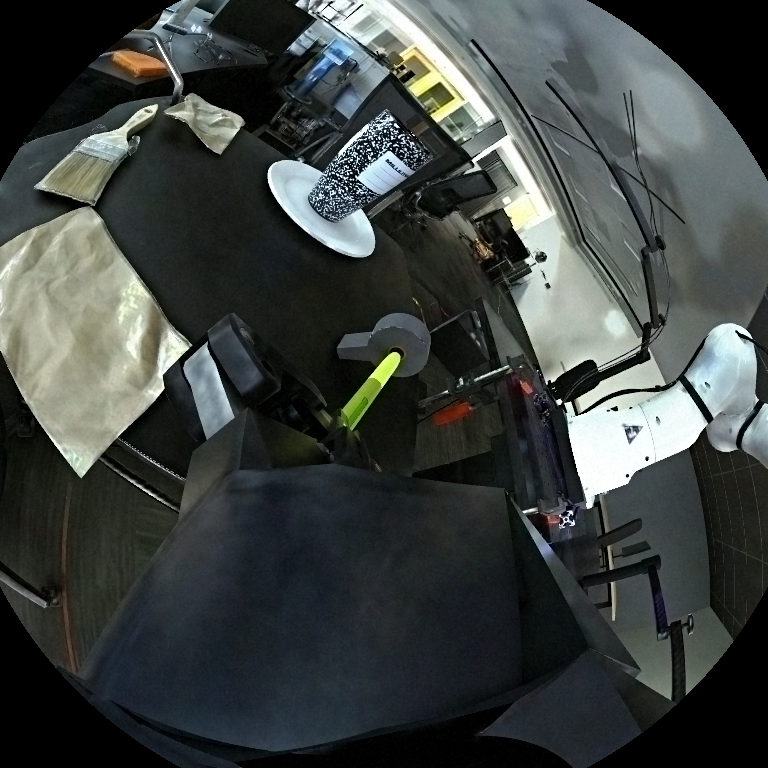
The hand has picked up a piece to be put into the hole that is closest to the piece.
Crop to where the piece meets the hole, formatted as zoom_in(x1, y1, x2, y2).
zoom_in(350, 320, 450, 420)
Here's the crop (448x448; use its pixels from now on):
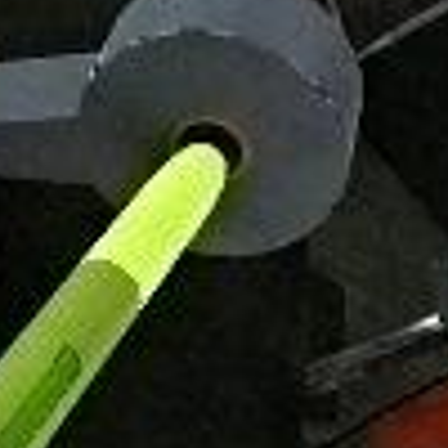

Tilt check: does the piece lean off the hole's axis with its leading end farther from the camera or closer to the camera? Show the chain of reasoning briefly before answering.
Leading end at [205, 163]
50 mm back along its center line: [107, 289]
If it were straight, that would be at [144, 343]
The difference has a component of 33.7 px closer to the camera
At about 4.3 px/mm, that's 33.7 / 4.3 = 7.8 mm
Its back end leans asin(7.8 / 50) = 9° that way, so its leading end points farther from the camera
So: farther

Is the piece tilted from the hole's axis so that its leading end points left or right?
right

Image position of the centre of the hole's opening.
[209, 150]

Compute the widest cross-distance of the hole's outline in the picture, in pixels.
68

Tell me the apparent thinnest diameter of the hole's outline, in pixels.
53

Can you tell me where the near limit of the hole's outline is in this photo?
[218, 124]

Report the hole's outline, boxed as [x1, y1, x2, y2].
[176, 122, 243, 177]

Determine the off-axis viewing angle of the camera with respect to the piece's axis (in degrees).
31

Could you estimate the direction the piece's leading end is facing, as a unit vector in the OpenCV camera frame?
[0.35, -0.48, 0.81]

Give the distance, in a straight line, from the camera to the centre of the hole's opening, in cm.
25.9 cm

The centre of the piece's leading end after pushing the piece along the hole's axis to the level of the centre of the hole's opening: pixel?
[208, 153]
